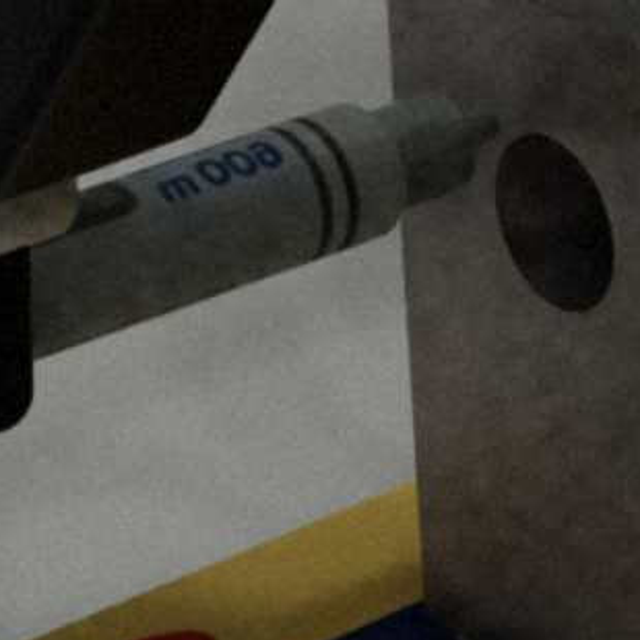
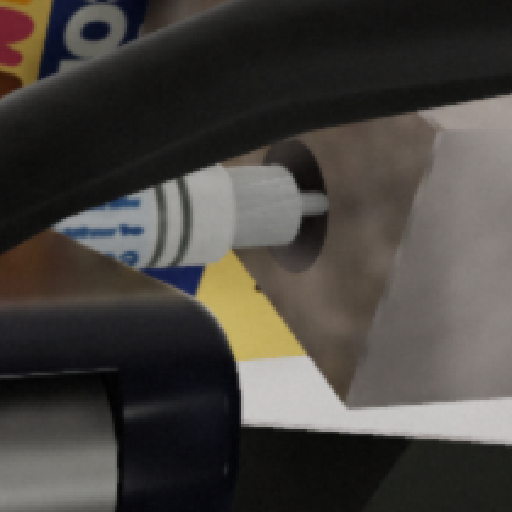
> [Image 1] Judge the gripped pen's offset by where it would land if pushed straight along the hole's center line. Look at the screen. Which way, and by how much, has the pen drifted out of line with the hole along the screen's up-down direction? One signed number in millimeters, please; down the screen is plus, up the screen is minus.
-13.0 mm

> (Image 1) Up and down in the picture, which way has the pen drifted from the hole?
Up

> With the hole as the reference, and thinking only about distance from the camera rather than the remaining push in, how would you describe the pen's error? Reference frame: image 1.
Further from the camera than the target

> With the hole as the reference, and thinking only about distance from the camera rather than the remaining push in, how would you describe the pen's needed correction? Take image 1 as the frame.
Closer to the camera

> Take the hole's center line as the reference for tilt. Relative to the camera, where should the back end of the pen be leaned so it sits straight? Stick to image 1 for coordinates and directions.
Away from the camera

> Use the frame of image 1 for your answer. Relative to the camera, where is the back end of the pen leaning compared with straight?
Toward the camera
